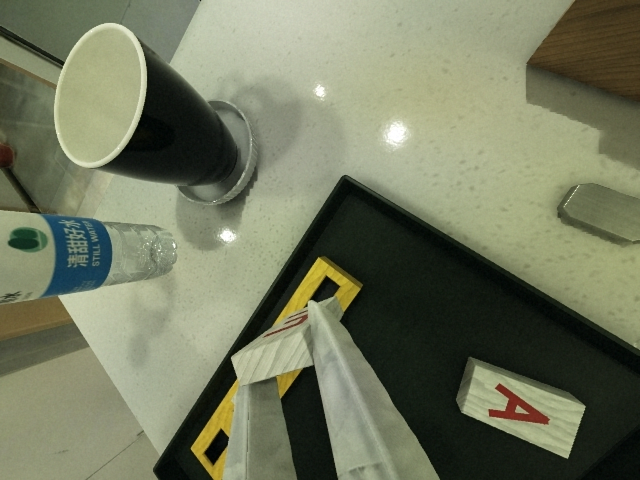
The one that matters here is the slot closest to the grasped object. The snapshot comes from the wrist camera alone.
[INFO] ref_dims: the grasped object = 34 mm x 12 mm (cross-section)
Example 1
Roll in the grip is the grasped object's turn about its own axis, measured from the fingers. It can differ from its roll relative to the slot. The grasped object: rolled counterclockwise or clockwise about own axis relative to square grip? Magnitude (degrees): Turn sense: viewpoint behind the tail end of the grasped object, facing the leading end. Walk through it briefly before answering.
Across its leading end, its midline runs from (312, 304) to (320, 322)
Square in the fingers, that would run from (310, 305) to (322, 321)
So it's rolled about 14° clockwise
=> 14° clockwise
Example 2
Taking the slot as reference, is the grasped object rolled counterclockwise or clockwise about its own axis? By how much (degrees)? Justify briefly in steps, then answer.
Across its leading end, its midline runs from (312, 304) to (320, 322)
Matched to the slot, that would run from (309, 307) to (324, 319)
So it's rolled about 31° clockwise
=> 31° clockwise
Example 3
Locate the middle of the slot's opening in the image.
(320, 299)
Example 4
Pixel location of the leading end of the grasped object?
(316, 313)
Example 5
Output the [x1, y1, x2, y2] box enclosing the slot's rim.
[301, 275, 340, 322]
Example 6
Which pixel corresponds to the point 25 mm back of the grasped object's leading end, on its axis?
(301, 329)
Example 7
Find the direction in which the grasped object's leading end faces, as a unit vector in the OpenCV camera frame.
[0.30, 0.02, 0.95]
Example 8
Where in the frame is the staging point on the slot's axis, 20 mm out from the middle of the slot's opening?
(311, 306)
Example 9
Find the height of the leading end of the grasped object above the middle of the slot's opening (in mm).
31.0
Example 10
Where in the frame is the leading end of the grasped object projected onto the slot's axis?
(305, 311)
